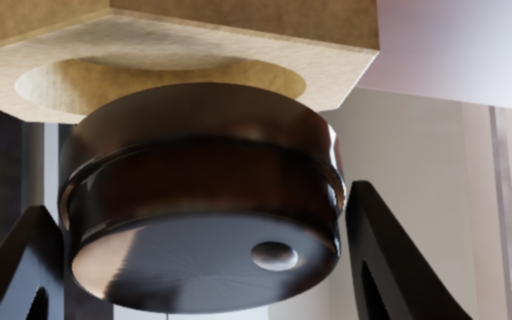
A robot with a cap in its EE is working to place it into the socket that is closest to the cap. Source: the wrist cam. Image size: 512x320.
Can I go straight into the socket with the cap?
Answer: No. Tilt the cap's tail end 27° further from the camera, pivoting on its leading end. Shift the cap 8 mm to the left. Then guide it straight in.
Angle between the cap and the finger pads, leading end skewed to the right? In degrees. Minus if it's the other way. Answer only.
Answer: 0
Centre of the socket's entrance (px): (166, 94)
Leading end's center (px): (204, 174)
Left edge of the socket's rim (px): (21, 96)
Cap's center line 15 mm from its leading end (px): (206, 234)
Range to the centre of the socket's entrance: 12.8 cm
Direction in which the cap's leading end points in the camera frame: [-0.08, -0.83, 0.55]
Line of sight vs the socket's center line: 77°
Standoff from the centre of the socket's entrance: 19 mm
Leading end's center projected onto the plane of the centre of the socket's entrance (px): (202, 93)
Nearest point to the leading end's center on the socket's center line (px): (168, 175)
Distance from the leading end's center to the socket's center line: 8 mm
